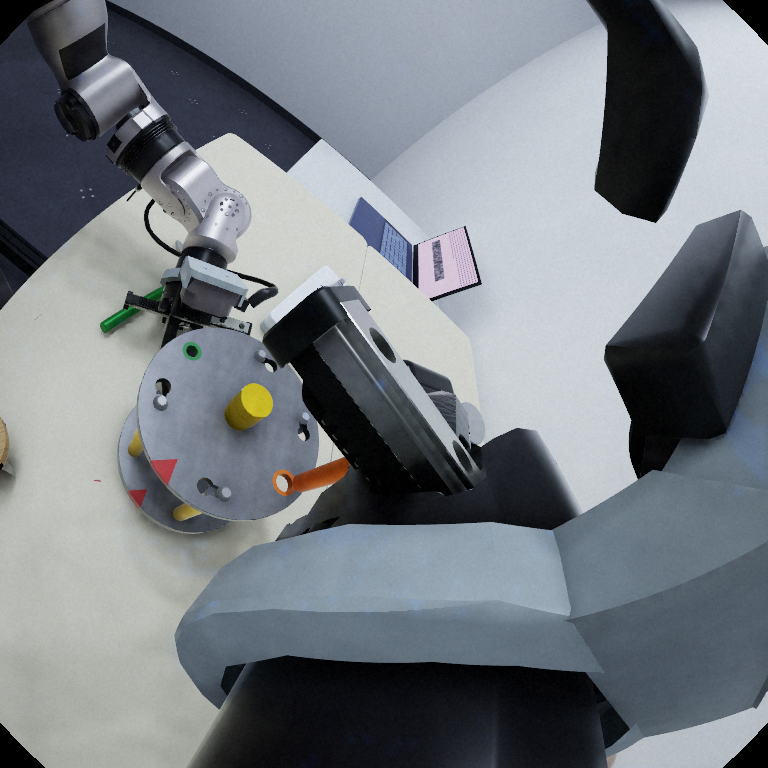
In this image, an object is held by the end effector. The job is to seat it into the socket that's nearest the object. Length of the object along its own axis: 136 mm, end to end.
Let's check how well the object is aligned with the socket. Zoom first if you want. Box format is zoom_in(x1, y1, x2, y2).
zoom_in(250, 440, 350, 540)
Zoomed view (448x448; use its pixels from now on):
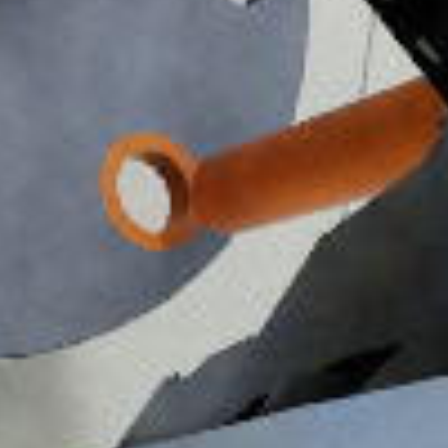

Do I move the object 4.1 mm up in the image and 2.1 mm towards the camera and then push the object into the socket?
No. Tilt the object's back end 8 deg away from the camera, pivoting on its leading end. Then make that move, and guide it straight in.
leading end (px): x=216, y=196
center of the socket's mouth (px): x=154, y=190
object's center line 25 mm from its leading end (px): x=301, y=169
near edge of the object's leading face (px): x=188, y=207
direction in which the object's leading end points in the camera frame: [-0.64, 0.37, 0.68]
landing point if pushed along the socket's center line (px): x=175, y=212
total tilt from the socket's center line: 8 deg
